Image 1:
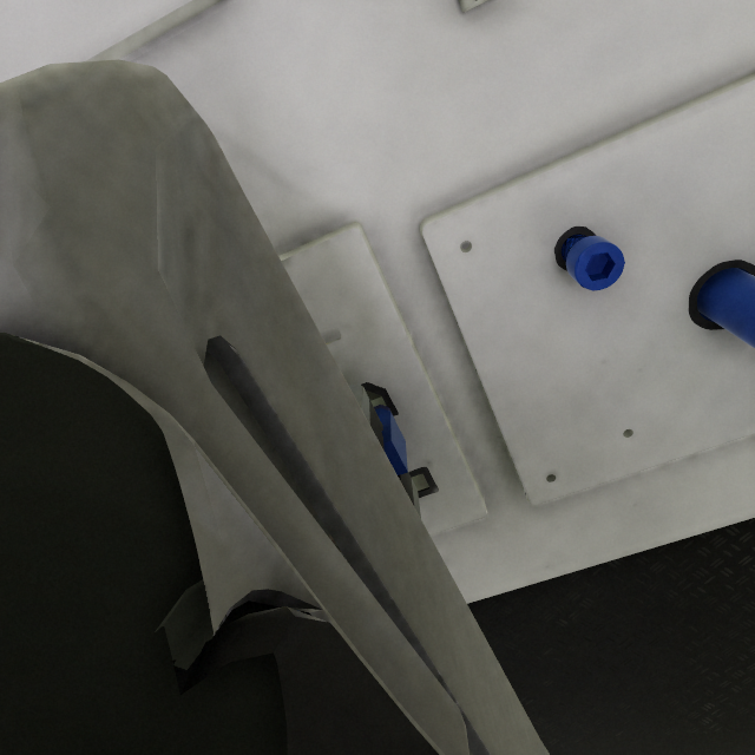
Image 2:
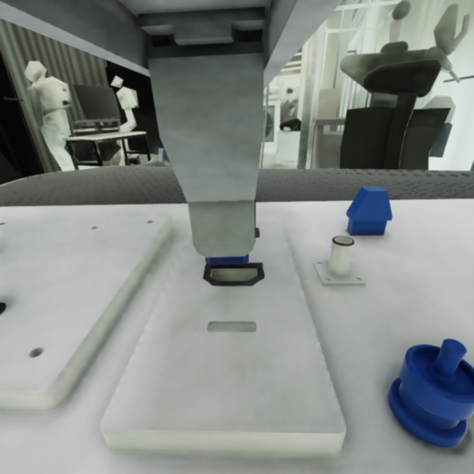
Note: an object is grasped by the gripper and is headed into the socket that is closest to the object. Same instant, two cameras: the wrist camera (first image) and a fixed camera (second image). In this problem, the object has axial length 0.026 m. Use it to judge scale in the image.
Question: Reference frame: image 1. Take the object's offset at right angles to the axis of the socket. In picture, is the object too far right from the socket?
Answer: Yes

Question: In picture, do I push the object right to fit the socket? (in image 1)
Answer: No

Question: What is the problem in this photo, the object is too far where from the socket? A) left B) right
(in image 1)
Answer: B

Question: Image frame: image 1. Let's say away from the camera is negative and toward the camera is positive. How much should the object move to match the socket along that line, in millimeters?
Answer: +1.8 mm
